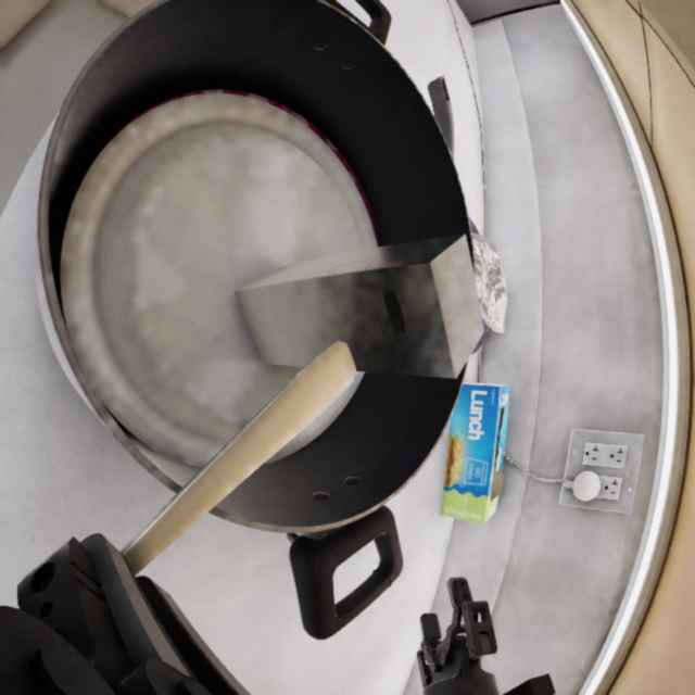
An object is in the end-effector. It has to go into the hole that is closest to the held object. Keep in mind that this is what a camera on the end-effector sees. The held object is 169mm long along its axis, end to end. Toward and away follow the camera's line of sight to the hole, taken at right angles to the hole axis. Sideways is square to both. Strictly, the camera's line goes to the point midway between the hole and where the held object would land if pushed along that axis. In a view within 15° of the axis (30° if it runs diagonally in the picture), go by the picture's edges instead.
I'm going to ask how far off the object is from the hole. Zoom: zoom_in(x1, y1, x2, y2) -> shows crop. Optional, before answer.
zoom_in(210, 230, 480, 500)
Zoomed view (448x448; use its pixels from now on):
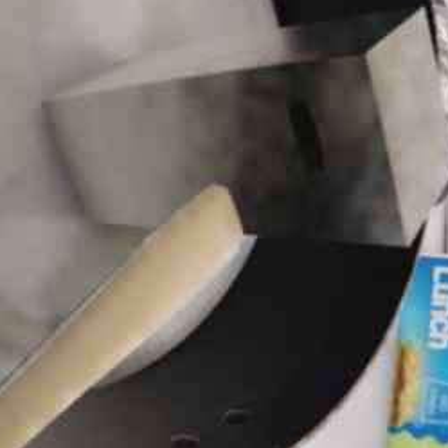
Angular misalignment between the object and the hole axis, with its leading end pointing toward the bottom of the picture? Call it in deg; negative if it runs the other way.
-1
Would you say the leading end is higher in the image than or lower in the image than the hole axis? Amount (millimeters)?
0.5 mm lower
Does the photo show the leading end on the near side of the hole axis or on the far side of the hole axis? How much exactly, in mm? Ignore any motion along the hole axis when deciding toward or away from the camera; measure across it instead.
5.7 mm to the far side
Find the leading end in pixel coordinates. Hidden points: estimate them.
(232, 211)
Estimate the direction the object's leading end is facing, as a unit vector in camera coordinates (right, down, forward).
[0.55, -0.50, 0.66]
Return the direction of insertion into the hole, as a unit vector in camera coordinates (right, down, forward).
[0.56, -0.49, 0.66]
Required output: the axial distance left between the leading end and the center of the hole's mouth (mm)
23.1
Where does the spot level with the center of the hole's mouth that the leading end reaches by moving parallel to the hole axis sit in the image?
(293, 155)
